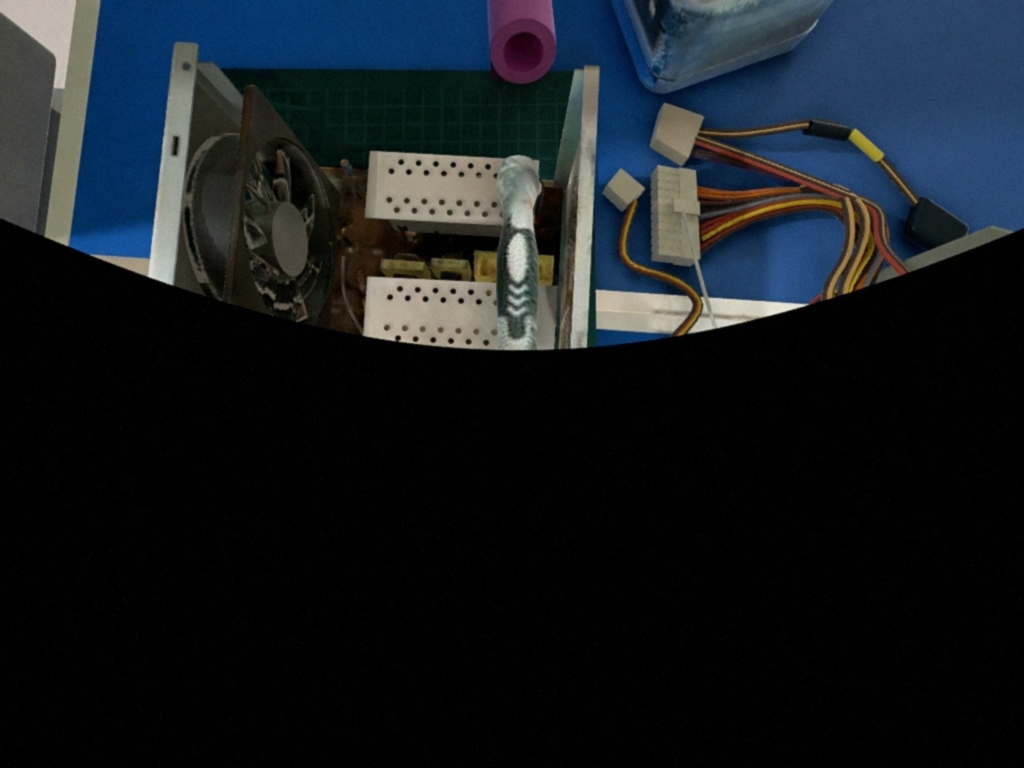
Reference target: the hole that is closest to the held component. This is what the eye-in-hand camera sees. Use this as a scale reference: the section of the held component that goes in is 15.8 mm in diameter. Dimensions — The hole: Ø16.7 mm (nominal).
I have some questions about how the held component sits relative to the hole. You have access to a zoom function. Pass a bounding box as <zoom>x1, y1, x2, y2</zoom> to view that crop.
<zoom>260, 0, 700, 440</zoom>
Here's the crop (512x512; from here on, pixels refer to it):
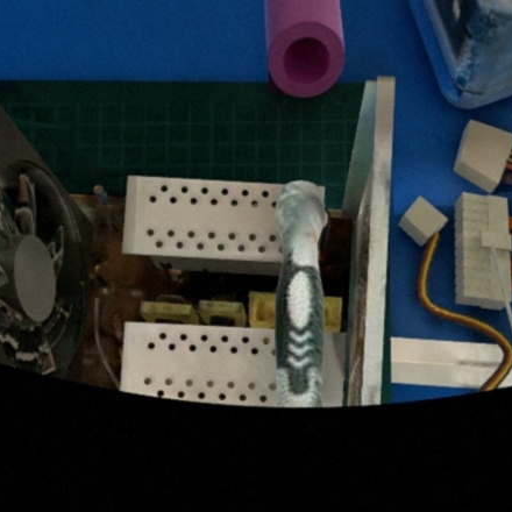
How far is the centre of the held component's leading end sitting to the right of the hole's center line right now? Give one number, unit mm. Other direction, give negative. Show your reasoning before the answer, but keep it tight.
Leading end at (300, 195), hole at (306, 62)
Gap along the axis ≈ 57.3 mm
Pushed straight in, it lands at (291, 62)
Its miss has a component of 15.1 px left
Scale that way ≈ 2.84 px/mm
Offset = 15.1 / 2.84 = 5.3 mm
=> -5.3
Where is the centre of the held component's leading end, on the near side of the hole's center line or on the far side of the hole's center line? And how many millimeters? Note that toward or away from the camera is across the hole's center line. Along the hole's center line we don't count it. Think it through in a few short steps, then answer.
Leading end at (300, 195), hole at (306, 62)
Gap along the axis ≈ 57.3 mm
Pushed straight in, it lands at (291, 62)
Its miss has a component of 1.8 px to the near side
Scale that way ≈ 2.81 px/mm
Offset = 1.8 / 2.81 = 0.6 mm
=> near side, 0.6 mm
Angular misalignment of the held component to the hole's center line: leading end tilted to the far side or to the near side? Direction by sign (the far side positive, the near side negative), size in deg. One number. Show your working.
If it were straight, the held component would be seen about 48° from end-on
It's seen about 52° from end-on
Its tail end leans 52 - 48 = 4° to the far side, so its leading end points to the near side
=> -4
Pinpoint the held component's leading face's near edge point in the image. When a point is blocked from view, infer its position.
(298, 178)
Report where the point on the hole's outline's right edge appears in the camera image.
(330, 59)
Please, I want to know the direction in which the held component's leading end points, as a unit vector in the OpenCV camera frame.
[0.01, -0.98, 0.22]
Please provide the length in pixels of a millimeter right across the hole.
2.8
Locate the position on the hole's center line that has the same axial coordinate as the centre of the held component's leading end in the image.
(316, 195)
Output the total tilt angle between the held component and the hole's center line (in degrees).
5°
